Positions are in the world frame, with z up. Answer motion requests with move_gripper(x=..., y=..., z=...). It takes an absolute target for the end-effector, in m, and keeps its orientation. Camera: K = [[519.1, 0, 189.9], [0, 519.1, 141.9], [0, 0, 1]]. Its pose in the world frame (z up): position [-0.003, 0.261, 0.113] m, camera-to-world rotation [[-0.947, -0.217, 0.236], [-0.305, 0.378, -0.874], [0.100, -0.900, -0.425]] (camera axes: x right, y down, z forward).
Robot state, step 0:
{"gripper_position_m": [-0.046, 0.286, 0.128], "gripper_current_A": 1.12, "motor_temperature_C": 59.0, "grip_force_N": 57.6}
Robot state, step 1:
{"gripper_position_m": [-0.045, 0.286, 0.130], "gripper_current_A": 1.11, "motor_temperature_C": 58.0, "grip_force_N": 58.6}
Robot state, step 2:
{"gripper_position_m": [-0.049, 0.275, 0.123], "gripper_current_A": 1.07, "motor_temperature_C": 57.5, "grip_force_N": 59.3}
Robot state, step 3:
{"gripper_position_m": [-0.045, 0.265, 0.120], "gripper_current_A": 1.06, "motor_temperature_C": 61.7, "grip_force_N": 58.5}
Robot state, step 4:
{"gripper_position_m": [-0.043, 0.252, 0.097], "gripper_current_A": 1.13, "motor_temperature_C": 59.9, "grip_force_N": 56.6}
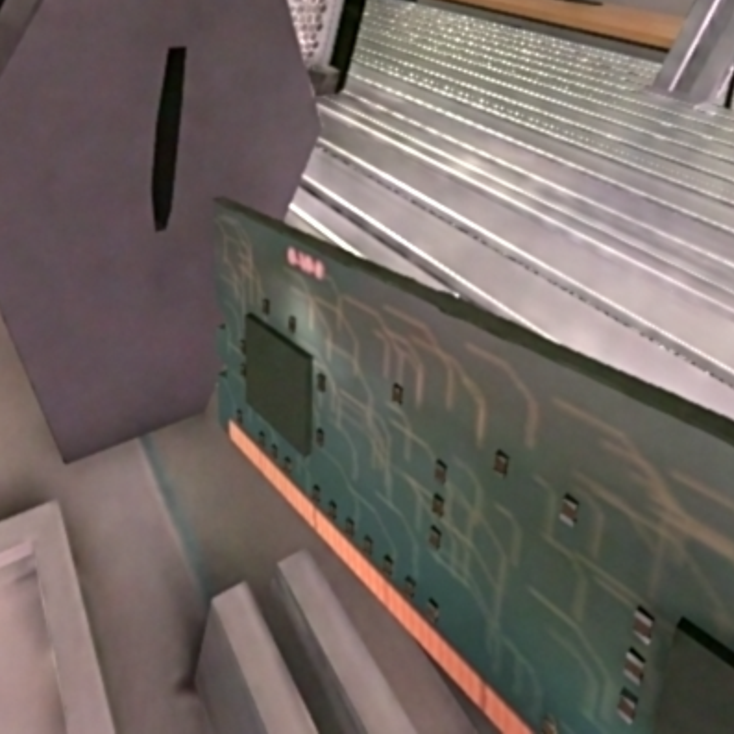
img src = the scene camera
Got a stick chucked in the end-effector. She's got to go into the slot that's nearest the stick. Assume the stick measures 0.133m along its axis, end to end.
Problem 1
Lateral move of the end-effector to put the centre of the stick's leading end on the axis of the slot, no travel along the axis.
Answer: move_gripper(x=-0.045, y=0.250, z=0.107)

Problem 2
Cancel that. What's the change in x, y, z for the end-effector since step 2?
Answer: [0.006, -0.023, -0.026]

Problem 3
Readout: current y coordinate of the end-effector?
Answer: 0.252
